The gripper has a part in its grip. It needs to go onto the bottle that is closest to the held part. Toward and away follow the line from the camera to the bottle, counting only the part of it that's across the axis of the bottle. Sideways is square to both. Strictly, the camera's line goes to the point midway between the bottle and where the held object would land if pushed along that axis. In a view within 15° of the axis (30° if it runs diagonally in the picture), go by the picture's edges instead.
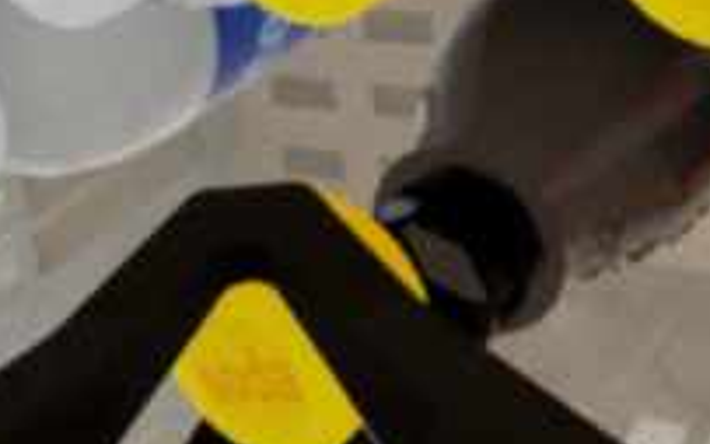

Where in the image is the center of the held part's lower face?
x=334, y=282
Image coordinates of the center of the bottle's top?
x=421, y=291
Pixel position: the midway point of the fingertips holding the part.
x=265, y=294
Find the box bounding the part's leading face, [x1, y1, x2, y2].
[246, 187, 430, 373]
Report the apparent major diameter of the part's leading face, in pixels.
223
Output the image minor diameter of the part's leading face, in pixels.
137
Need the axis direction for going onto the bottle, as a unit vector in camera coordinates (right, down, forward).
[0.47, -0.34, 0.81]
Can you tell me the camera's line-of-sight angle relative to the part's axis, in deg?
52
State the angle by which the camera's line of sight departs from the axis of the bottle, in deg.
40
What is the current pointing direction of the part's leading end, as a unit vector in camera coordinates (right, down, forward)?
[0.55, -0.44, 0.71]
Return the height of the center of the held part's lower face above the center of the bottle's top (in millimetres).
14
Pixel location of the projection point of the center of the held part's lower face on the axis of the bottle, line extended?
x=372, y=346
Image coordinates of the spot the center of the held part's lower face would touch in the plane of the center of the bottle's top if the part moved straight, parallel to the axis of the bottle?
x=385, y=231
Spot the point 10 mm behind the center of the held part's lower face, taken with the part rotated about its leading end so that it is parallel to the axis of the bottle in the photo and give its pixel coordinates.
x=294, y=322
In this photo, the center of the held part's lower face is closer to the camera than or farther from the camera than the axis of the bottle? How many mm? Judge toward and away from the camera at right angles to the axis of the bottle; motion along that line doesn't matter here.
3 mm closer
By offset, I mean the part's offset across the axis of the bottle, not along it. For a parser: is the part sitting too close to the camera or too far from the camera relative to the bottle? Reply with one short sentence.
It is too close to the camera.
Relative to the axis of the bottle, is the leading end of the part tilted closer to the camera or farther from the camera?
closer
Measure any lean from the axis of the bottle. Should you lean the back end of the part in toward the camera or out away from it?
toward
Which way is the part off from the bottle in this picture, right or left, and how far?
Left, 9 mm
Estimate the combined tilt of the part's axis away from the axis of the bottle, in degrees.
10
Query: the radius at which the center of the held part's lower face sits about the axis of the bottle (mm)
9
